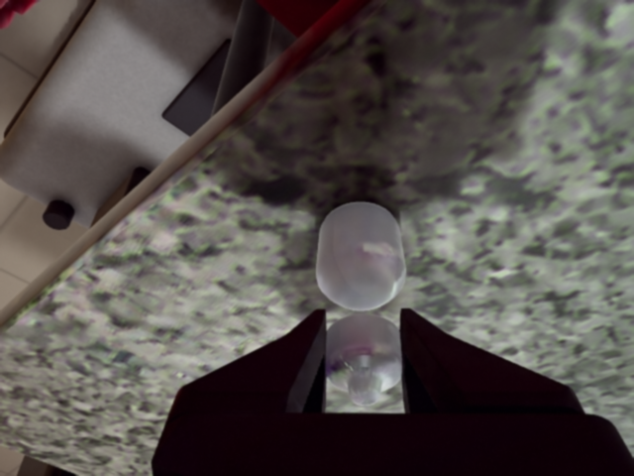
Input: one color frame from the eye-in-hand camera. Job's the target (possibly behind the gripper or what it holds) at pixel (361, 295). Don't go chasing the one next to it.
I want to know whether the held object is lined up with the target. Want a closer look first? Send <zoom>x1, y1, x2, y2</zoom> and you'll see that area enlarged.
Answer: <zoom>280, 230, 470, 420</zoom>
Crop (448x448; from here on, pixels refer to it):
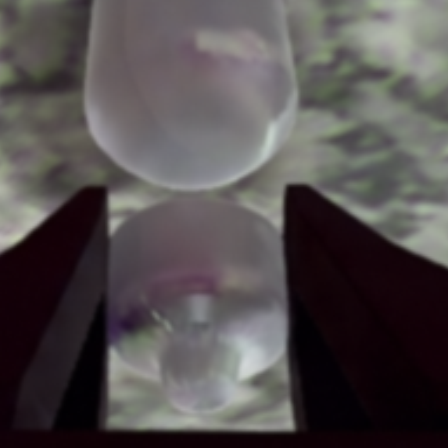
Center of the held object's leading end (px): (195, 251)
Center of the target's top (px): (192, 154)
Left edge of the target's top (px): (128, 156)
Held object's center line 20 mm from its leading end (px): (200, 391)
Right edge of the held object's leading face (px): (287, 249)
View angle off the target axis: 50°
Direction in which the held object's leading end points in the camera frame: [0.03, -0.69, 0.72]
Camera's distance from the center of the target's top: 19.3 cm
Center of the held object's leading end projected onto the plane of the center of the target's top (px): (191, 146)
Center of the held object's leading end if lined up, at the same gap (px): (195, 259)
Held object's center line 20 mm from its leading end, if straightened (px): (200, 392)
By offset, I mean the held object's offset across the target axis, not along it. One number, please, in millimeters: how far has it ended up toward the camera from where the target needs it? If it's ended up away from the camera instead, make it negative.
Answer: +1.7 mm
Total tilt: 1°
